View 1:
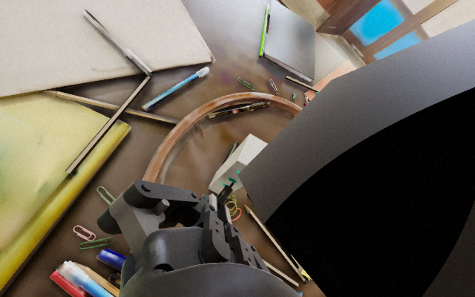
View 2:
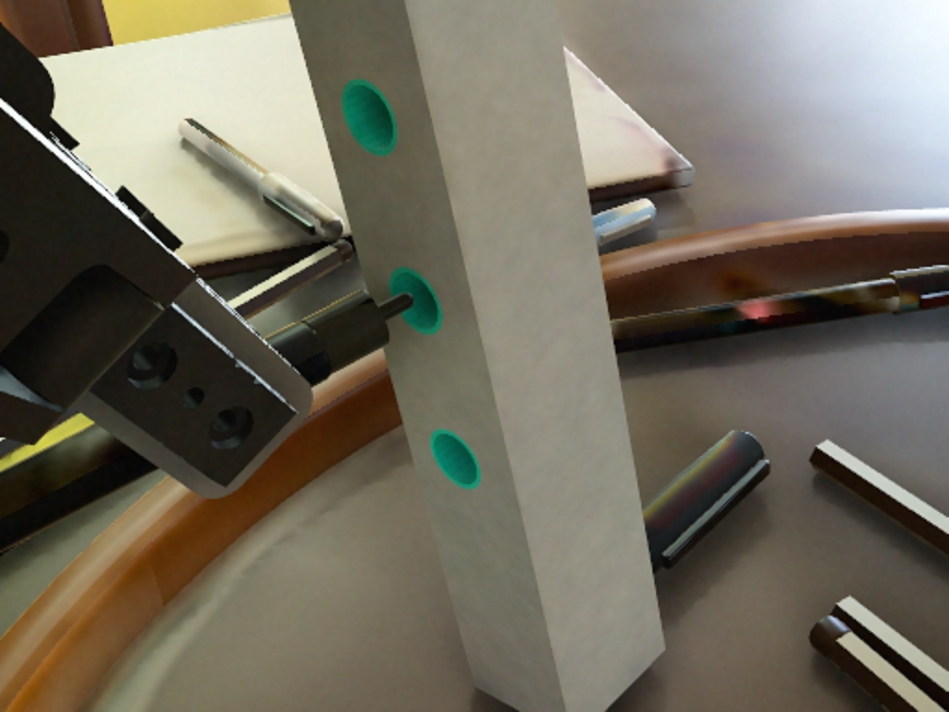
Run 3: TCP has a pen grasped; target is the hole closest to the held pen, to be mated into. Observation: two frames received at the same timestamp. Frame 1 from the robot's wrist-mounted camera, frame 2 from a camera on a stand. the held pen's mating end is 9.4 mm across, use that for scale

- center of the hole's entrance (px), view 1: [232, 180]
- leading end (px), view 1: [233, 182]
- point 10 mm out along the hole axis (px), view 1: [228, 188]
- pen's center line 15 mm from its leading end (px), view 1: [224, 193]
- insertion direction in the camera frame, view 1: [0.39, -0.80, 0.45]
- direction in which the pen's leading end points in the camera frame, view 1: [0.59, -0.69, 0.42]
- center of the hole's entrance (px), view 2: [415, 301]
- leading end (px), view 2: [412, 297]
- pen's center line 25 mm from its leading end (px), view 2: [273, 369]
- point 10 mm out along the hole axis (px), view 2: [369, 329]
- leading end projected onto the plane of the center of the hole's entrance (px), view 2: [421, 291]
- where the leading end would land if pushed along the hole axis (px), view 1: [234, 180]
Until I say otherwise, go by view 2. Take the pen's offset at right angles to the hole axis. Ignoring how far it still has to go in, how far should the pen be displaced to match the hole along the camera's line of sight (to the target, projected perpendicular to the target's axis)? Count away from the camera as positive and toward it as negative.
+2.7 mm
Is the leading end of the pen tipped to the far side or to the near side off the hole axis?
near side
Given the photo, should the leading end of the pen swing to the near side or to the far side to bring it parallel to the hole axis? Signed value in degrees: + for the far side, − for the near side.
13
